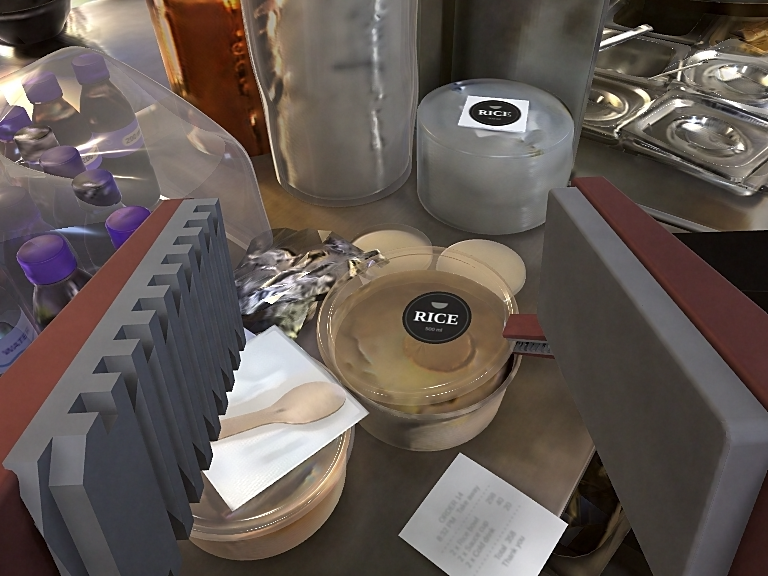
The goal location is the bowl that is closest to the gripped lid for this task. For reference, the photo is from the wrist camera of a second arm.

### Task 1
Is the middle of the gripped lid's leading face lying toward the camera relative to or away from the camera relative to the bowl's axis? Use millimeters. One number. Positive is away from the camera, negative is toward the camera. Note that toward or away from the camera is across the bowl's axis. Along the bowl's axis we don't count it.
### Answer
6.1

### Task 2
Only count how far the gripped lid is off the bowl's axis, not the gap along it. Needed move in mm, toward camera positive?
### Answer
6.1 mm

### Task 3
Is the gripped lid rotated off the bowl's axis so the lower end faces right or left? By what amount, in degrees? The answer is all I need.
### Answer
Right, 5.6°

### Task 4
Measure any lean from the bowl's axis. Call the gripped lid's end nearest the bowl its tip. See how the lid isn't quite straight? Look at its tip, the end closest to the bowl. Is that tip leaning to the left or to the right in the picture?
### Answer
Right

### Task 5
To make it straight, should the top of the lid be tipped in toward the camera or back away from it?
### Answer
It should be tipped 1.9 degrees back away from the camera.
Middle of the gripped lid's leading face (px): [416, 318]
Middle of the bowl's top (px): [424, 334]
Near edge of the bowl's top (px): [422, 417]
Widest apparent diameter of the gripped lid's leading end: 203 px
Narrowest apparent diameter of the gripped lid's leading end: 154 px
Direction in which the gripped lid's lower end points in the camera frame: [0.12, 0.69, 0.72]
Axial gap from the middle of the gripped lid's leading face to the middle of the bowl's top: 10.5 mm
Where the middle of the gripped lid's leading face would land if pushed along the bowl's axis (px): [416, 328]
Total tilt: 5.9°
